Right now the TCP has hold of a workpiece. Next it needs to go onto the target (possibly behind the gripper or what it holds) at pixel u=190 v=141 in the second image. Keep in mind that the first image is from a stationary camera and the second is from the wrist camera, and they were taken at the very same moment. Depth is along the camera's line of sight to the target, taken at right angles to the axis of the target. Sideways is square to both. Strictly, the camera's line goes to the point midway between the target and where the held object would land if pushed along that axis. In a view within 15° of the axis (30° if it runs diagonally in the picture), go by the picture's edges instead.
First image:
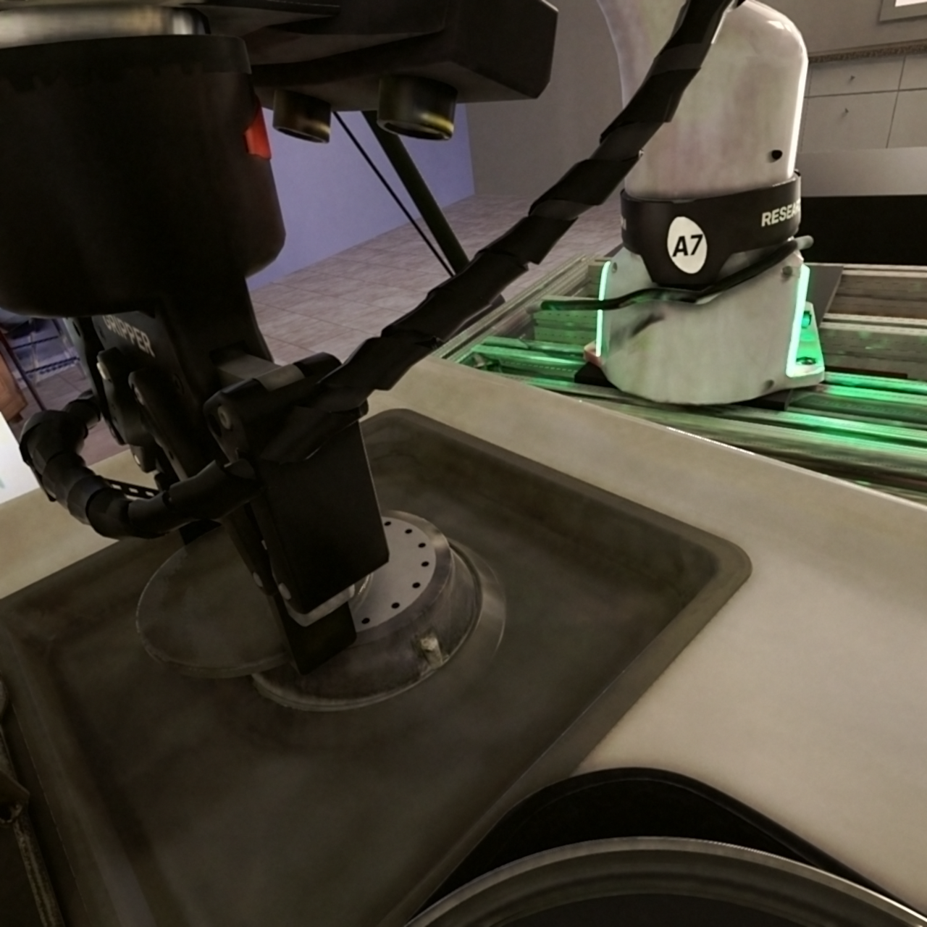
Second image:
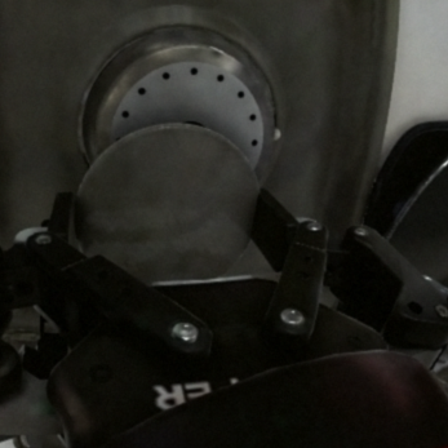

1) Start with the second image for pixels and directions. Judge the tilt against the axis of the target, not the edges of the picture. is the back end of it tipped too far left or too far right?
right
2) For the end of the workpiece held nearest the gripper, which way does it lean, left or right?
right
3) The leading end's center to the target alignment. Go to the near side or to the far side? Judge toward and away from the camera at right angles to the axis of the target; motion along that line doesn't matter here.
Near side
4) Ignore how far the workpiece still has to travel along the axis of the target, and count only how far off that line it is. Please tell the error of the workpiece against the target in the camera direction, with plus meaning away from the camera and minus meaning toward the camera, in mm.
+23.3 mm
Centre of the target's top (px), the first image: (348, 569)
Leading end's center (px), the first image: (260, 586)
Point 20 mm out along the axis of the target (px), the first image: (336, 528)
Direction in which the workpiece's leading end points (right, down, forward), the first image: [0.09, 0.84, 0.53]
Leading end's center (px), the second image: (169, 216)
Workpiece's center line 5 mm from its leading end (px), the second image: (172, 221)
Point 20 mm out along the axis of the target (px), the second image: (201, 157)
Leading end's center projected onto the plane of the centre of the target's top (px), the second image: (166, 206)
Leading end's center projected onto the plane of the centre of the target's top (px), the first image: (267, 604)
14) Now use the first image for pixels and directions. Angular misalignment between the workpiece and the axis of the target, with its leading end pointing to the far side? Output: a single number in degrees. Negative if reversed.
1
